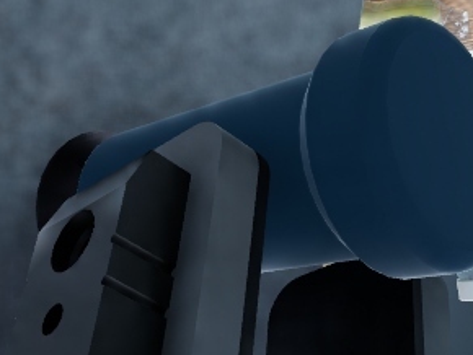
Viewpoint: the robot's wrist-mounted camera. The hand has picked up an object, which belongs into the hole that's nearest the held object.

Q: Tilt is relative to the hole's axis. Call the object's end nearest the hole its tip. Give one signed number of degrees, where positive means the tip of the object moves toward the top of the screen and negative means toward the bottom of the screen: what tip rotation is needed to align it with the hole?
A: 4
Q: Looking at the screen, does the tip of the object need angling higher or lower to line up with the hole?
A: Higher
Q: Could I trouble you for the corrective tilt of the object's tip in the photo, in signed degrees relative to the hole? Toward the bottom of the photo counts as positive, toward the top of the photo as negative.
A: -4°
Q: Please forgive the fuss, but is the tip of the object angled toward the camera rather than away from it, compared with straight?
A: Yes
